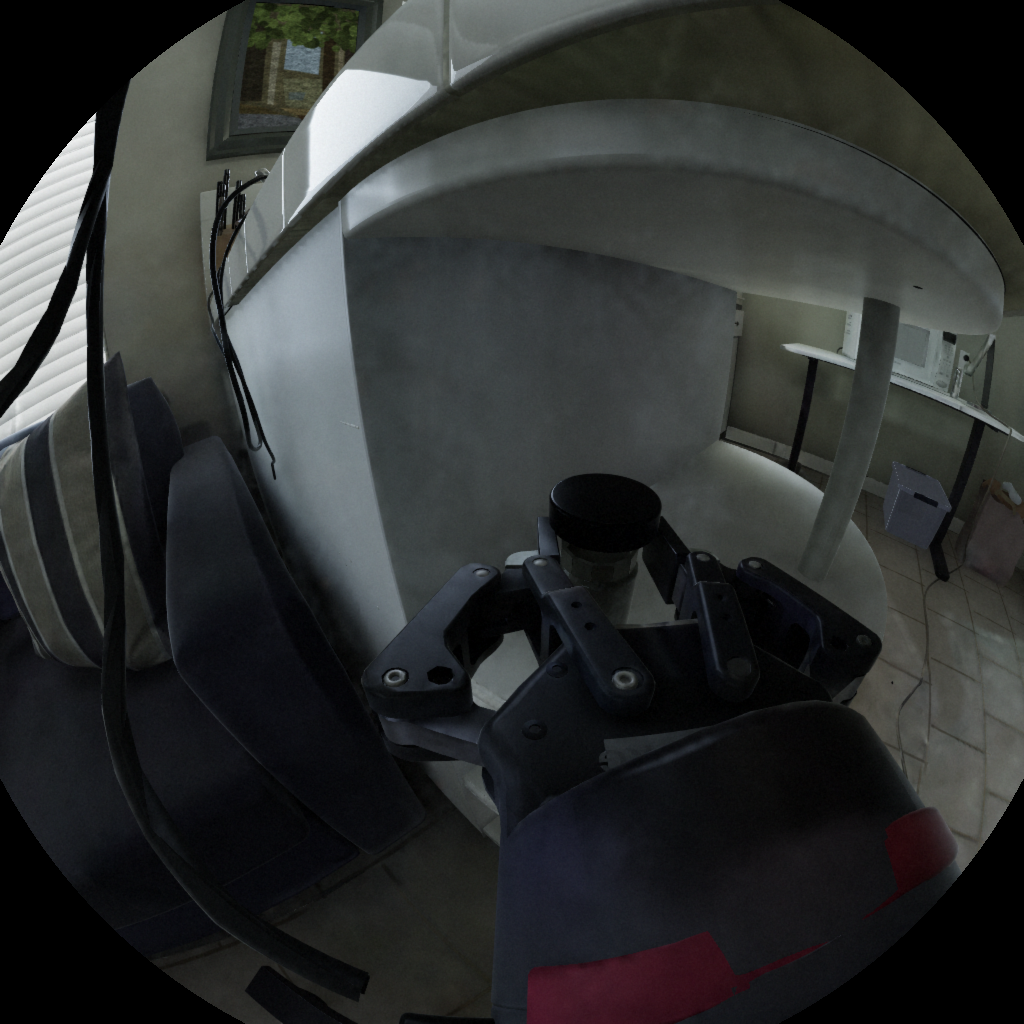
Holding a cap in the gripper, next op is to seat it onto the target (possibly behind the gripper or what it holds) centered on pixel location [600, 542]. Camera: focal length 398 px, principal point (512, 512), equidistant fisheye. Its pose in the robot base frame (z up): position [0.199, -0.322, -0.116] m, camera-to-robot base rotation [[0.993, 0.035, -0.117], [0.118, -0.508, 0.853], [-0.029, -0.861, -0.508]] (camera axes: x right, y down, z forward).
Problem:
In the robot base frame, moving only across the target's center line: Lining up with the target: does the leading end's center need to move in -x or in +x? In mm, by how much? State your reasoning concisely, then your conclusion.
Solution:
Move right ≈ -0.6 mm, along [0.99, -0.13, 0.00]
Move away from the camera ≈ 24.9 mm, along [0.13, 0.99, 0.00]
x: -0.6 × 0.99 + 24.9 × 0.13 = 2.6 mm
Answer: 2.6 mm +x
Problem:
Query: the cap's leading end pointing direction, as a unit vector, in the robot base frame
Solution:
[-0.01, -0.02, -1.00]
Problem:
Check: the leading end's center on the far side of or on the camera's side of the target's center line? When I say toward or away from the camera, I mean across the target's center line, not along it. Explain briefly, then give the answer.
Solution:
Leading end at (603, 521), target at (600, 542)
Gap along the axis ≈ 27.3 mm
Pushed straight on, it lands at (597, 573)
Its miss has a component of 31.4 px towards the camera
Scale that way ≈ 1.26 px/mm
Offset = 31.4 / 1.26 = 24.9 mm
Answer: camera's side
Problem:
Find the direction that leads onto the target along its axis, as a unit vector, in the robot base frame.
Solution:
[0.00, 0.00, -1.00]
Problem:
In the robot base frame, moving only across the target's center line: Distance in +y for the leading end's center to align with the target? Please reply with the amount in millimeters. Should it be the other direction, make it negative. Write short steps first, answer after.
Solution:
Move right ≈ -0.6 mm, along [0.99, -0.13, 0.00]
Move away from the camera ≈ 24.9 mm, along [0.13, 0.99, 0.00]
y: -0.6 × -0.13 + 24.9 × 0.99 = 24.7 mm
Answer: 24.7
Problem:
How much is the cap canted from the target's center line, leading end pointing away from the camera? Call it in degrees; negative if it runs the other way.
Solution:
-1
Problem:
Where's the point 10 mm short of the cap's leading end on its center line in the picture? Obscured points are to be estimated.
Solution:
(605, 499)
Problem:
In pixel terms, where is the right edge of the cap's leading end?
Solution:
(657, 527)
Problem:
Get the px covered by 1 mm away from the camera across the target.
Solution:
1.1
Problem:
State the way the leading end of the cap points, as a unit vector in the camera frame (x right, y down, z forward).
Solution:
[0.02, 0.87, 0.49]
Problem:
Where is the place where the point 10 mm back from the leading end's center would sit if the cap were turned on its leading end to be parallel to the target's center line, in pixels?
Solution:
(605, 500)
